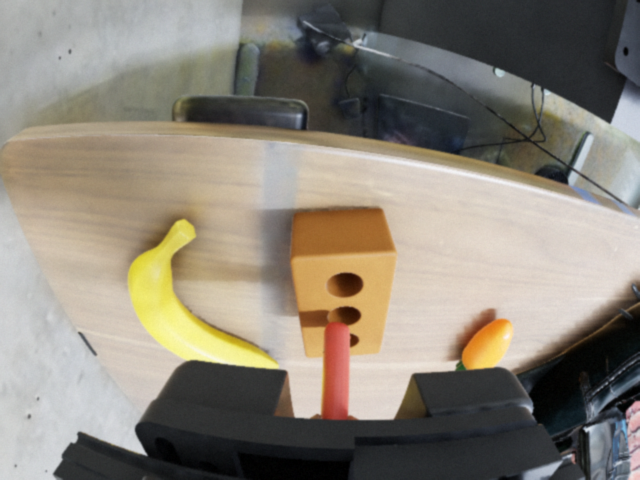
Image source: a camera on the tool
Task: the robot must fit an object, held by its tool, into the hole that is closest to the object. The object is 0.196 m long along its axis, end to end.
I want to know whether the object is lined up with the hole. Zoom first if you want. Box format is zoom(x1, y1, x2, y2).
zoom(230, 260, 400, 430)
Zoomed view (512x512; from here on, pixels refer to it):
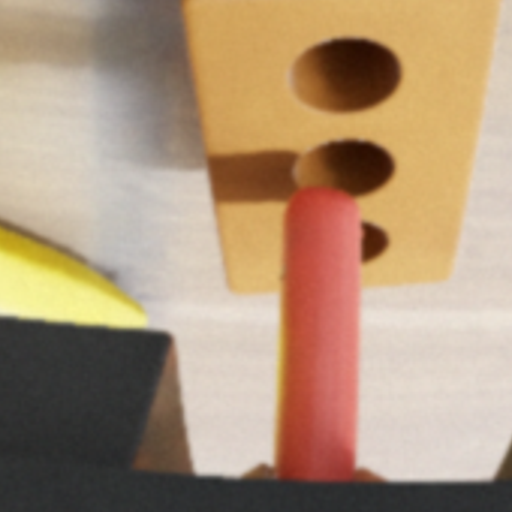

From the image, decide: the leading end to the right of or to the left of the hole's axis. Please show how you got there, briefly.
Leading end at (322, 196), hole at (343, 170)
Gap along the axis ≈ 5.9 mm
Pushed straight in, it lands at (320, 172)
Its miss has a component of 23.3 px to the left
Scale that way ≈ 5.05 px/mm
Offset = 23.3 / 5.05 = 4.6 mm
So: left

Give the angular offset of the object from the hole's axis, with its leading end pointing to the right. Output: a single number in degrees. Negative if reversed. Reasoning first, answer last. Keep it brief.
Leading end at (322, 196)
50 mm back along its center line: (292, 436)
If it were straight, that would be at (340, 436)
The difference has a component of 47.3 px to the left
At about 6.08 px/mm, that's 47.3 / 6.08 = 7.8 mm
Its back end leans asin(7.8 / 50) = 9° that way, so its leading end points to the right
So: 9
